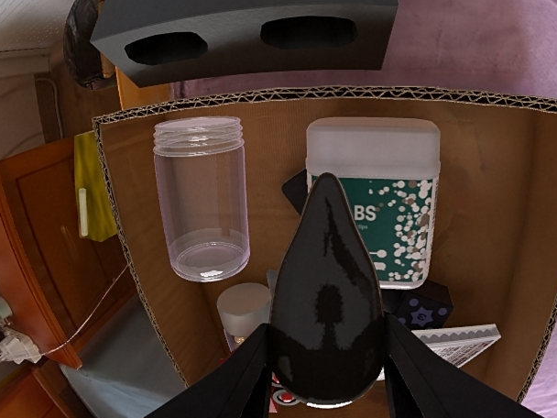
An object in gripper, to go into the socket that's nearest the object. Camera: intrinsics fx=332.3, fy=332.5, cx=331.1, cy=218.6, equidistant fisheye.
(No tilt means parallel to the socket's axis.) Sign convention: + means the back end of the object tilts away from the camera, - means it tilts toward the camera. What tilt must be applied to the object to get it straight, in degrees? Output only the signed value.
+6
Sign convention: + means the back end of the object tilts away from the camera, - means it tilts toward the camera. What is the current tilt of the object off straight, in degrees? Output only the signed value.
-6
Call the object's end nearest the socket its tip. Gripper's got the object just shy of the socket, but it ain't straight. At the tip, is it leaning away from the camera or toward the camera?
Away
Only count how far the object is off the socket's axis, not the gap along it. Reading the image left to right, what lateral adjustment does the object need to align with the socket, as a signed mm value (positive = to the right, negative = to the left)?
-7 mm
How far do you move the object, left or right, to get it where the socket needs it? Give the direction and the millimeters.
7 mm left
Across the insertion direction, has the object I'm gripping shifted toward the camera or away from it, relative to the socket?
It has shifted away from the camera.
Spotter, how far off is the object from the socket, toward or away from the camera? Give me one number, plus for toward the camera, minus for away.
-8 mm
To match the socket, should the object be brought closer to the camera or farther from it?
Closer
